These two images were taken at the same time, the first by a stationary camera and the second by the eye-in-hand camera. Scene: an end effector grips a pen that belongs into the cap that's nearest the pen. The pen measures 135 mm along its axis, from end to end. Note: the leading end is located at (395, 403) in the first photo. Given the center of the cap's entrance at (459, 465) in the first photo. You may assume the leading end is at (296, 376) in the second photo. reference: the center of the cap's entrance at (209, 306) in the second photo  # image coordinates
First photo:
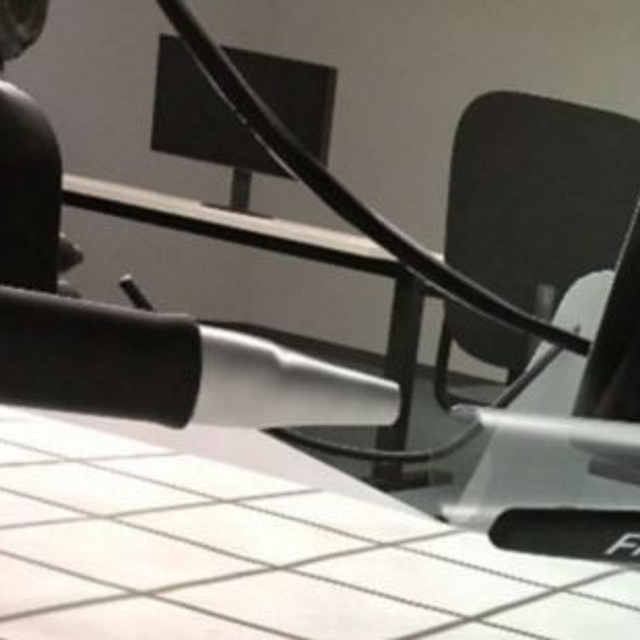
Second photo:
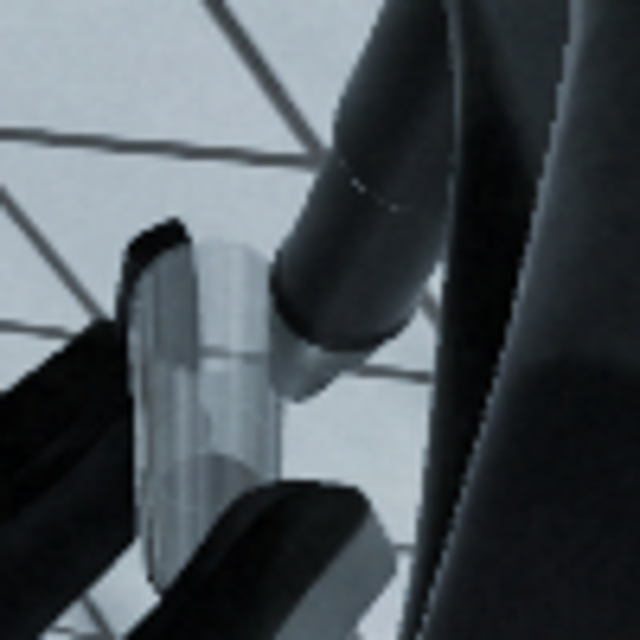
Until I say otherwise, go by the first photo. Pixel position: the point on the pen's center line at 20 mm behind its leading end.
(116, 363)

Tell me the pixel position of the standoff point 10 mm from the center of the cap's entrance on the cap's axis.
(338, 456)

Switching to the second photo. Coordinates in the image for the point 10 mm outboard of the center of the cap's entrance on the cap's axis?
(209, 233)

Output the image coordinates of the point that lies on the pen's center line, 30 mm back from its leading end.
(396, 184)

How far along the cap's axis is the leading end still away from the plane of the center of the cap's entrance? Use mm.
2.2 mm

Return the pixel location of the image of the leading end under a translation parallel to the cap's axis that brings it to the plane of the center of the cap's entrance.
(295, 392)

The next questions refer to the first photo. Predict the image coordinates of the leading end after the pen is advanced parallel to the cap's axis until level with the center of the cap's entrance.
(421, 406)

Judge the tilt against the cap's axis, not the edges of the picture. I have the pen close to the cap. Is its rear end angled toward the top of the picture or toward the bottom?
Top

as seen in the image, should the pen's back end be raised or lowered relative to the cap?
it should be lowered.

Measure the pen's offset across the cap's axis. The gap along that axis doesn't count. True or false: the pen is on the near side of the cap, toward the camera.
False

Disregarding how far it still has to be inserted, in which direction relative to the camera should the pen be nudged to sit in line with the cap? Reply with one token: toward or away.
toward

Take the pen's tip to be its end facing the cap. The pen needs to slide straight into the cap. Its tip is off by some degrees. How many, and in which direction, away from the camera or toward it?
10 degrees, toward the camera.
